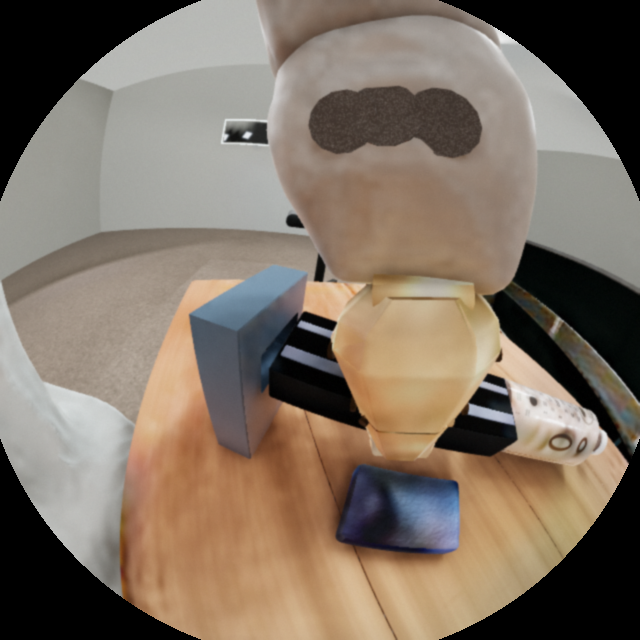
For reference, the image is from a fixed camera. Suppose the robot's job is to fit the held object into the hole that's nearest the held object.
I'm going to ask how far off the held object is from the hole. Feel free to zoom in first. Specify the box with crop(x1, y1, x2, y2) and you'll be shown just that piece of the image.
crop(130, 180, 510, 560)
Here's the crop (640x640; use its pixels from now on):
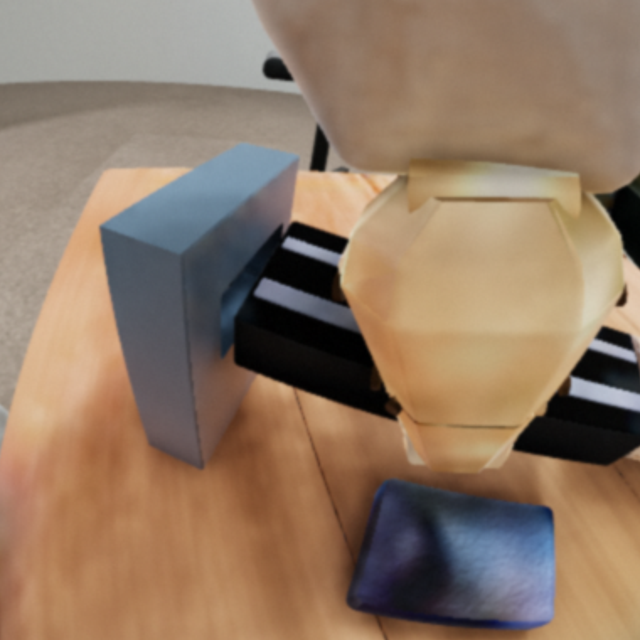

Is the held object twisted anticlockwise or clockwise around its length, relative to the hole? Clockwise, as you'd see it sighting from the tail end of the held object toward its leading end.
Anticlockwise

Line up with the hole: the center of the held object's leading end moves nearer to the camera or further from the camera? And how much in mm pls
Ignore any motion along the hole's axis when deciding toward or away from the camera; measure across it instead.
Unclear from this view: somewhere between 8.0 mm nearer and 2.0 mm further. A closer look or another angle would help.

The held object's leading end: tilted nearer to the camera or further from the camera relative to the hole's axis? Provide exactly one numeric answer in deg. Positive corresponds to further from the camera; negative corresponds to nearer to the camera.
-3.2

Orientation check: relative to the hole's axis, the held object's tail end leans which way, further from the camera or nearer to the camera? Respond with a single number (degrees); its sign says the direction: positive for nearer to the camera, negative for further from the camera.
-3.2

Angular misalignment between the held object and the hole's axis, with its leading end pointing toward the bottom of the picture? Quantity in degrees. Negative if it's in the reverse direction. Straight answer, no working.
-2.5

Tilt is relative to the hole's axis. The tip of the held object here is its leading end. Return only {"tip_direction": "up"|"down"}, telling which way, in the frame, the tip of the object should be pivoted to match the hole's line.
{"tip_direction": "down"}
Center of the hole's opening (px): (254, 285)
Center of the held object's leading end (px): (263, 288)
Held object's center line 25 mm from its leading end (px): (325, 311)
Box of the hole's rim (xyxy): [221, 220, 283, 361]
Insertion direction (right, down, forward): [-0.95, -0.26, 0.16]
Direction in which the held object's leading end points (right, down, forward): [-0.94, -0.32, 0.12]
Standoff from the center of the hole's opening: 3.7 mm
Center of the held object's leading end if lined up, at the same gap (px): (263, 288)
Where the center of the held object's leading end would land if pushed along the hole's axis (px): (254, 285)
